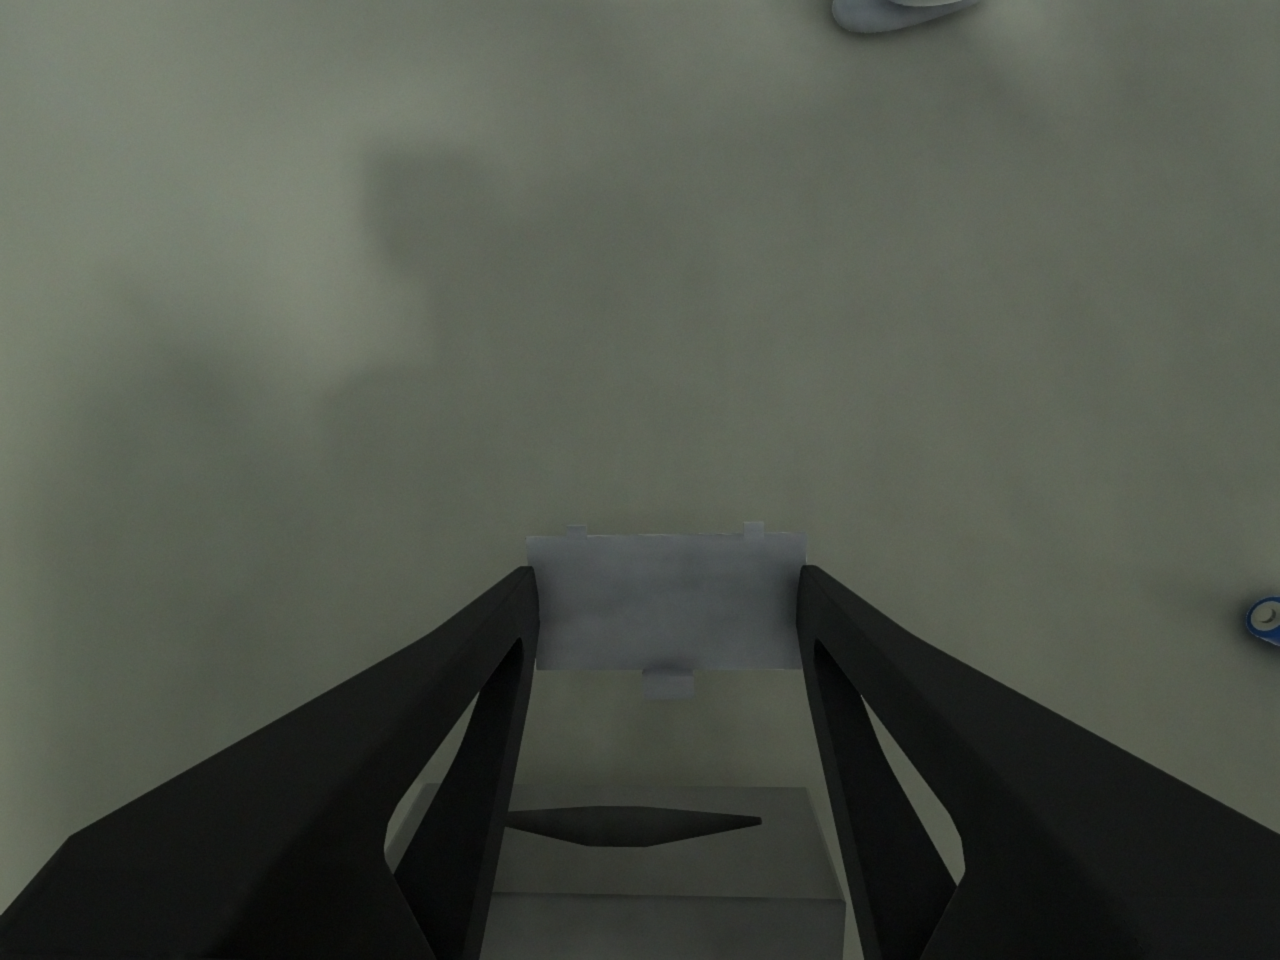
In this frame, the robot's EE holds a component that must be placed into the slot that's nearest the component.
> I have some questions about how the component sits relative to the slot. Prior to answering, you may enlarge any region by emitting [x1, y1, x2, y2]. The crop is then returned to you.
[390, 370, 980, 960]
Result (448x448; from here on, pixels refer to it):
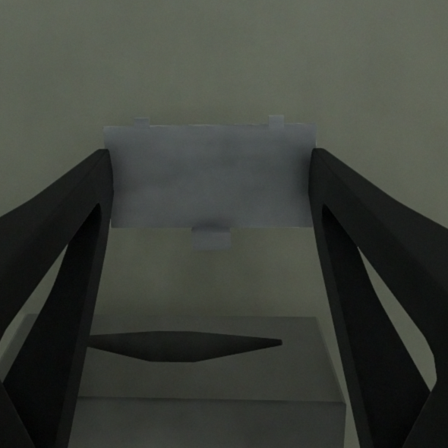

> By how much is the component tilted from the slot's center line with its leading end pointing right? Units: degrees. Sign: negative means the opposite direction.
0

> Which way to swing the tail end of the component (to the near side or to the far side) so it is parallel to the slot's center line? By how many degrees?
Far side, 1°

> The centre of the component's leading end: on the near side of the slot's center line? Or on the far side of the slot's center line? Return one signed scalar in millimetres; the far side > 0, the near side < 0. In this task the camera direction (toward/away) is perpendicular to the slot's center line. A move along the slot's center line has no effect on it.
4.8

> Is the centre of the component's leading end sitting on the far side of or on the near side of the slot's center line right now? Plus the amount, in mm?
Far side, 4.8 mm

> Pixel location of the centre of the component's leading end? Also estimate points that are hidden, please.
(211, 245)

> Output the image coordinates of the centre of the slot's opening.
(173, 345)

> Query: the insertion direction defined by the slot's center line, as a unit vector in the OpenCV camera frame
[0.03, 0.98, 0.22]

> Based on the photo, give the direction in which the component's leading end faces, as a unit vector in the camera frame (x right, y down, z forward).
[0.03, 0.97, 0.22]

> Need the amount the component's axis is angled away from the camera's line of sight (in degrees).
56°

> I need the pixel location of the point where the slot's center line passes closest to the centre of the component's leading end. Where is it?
(169, 257)

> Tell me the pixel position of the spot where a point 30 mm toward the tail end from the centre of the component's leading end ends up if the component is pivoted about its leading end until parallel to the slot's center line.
(209, 147)

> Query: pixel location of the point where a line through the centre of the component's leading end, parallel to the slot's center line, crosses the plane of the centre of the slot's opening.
(212, 331)

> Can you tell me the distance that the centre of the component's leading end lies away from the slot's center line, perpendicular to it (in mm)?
12.8 mm
